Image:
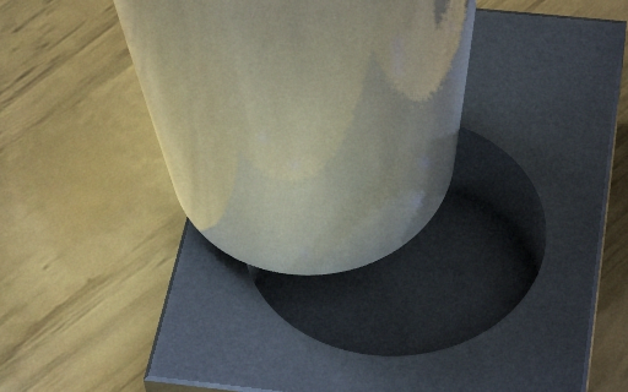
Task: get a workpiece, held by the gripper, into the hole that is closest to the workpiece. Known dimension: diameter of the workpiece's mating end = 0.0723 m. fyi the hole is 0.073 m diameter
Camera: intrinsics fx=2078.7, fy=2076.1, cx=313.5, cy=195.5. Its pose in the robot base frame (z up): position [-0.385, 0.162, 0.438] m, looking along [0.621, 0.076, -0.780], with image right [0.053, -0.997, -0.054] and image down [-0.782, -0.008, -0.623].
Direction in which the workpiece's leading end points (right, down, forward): [0.05, 0.54, 0.84]
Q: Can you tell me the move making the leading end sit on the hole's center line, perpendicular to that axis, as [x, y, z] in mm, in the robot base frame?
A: [-13.7, -19.8, 0.0]
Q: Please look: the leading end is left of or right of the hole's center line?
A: Left
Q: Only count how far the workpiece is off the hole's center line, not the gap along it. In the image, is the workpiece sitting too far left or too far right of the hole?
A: Left
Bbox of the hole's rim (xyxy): [243, 116, 545, 355]
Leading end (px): [312, 157]
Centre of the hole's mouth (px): [394, 230]
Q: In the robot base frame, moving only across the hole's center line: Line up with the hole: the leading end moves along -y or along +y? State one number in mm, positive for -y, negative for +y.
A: 19.8
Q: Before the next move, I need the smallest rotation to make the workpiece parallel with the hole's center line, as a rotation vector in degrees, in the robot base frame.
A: [-1, 6, 0]
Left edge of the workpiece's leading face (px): [172, 165]
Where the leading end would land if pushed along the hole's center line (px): [315, 185]
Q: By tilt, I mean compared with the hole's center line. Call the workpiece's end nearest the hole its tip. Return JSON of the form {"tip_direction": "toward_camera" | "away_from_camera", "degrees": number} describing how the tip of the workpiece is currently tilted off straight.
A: {"tip_direction": "away_from_camera", "degrees": 6}
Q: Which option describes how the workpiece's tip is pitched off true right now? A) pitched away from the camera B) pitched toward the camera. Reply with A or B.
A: A
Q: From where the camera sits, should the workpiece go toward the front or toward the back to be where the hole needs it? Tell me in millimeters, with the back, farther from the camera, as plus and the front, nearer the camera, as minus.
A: -15.5 mm
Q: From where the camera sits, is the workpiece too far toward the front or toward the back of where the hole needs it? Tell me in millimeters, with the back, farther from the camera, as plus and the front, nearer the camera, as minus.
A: +15.5 mm
